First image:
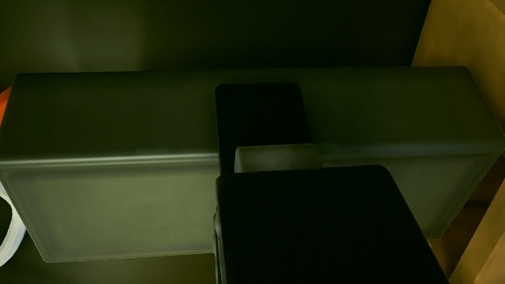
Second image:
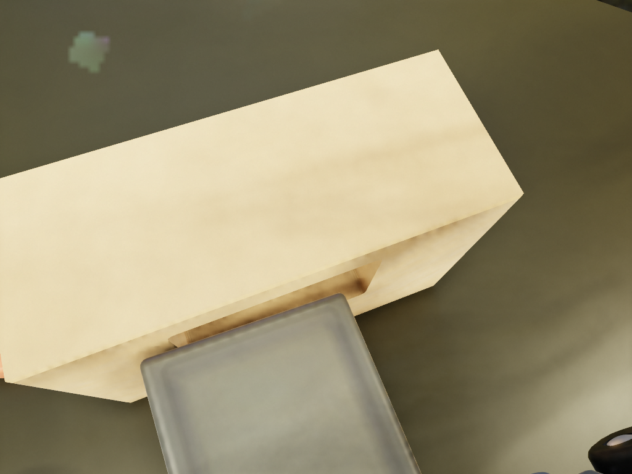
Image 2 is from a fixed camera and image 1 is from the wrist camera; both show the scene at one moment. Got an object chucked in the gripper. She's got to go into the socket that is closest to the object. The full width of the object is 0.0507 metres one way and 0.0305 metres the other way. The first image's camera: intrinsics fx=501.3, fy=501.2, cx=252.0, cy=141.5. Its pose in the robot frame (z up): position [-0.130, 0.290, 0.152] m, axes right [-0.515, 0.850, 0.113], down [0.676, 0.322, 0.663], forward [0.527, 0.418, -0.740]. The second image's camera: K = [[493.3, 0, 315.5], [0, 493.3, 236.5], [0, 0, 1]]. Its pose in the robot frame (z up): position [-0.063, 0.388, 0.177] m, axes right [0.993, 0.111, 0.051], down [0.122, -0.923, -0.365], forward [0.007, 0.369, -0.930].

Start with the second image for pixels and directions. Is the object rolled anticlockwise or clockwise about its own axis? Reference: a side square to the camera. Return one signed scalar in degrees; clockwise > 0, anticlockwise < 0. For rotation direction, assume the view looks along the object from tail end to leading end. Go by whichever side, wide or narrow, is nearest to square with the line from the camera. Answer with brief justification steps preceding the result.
Across its leading end, its midline runs from (145, 371) to (330, 306)
Square to the camera, that would run from (147, 373) to (332, 302)
So it's rolled about 8° clockwise
Final answer: 8
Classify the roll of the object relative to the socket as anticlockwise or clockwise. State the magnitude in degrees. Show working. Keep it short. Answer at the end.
Across its leading end, its midline runs from (145, 371) to (330, 306)
Matched to the socket, that would run from (148, 373) to (333, 302)
So it's rolled about 9° clockwise
Final answer: clockwise, 9 deg
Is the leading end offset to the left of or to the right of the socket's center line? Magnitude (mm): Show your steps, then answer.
Leading end at (243, 336), socket at (280, 312)
Gap along the axis ≈ 1.7 mm
Pushed straight in, it lands at (241, 330)
Its miss has a component of 42.6 px to the left
Scale that way ≈ 3.89 px/mm
Offset = 42.6 / 3.89 = 11.0 mm
Final answer: left, 11.0 mm
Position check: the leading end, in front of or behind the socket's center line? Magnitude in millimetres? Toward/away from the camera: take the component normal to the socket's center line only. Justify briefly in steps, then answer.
The second image: leading end at (243, 336), socket at (280, 312)
The first image: leading end at (453, 157), socket at (453, 190)
Let g be the gap along the axis, d the offset away from the second image's camera, and s the offset to the right in the second image
s ≈ -10.9 mm
In the second image it looks 2.4 mm out along the axis: 0.98 g + 0.21 d + 0.01 s = 2.4
In the first image it looks -10.2 mm across the axis (down is positive): -0.74 d + 0.68 s = -10.2
Solving: g = 1.8 mm, d = 3.8 mm
Final answer: behind, 3.8 mm
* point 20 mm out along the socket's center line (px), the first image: (393, 193)
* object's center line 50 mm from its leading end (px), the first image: (295, 163)
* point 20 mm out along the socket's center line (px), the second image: (308, 387)
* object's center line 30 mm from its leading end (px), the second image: (284, 452)
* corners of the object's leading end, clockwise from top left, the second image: (137, 359), (344, 288), (319, 320), (151, 380)
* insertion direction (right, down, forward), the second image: [-0.37, -0.87, 0.32]
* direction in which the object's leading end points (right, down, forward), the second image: [-0.37, -0.87, 0.32]
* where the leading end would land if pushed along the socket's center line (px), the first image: (459, 157)
